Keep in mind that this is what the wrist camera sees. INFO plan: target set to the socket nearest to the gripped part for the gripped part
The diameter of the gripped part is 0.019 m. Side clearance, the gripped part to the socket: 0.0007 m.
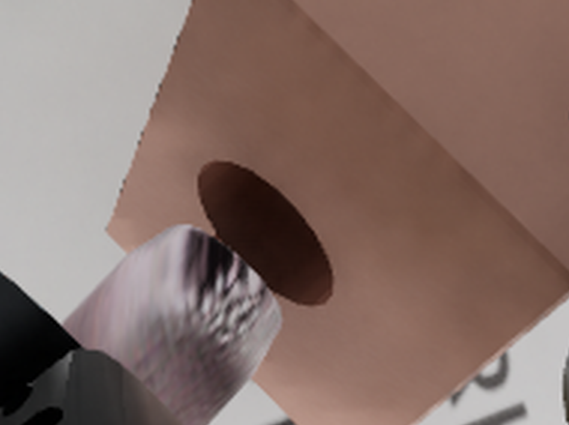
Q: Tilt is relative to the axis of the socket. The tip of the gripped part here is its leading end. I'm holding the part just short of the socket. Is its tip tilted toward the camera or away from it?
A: Toward the camera.

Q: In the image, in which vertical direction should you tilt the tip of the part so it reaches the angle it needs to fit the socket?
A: Down

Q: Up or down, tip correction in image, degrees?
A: Down 5°
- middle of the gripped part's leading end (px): (237,265)
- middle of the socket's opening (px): (264,234)
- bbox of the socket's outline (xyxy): [197, 160, 333, 306]
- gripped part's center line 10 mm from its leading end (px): (176,330)
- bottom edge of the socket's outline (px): (326,303)
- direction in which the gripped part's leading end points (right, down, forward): [0.66, -0.72, 0.22]

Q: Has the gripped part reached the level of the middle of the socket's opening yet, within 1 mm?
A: no
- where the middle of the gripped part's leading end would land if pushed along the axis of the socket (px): (267,237)
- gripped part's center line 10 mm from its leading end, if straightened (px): (174,322)
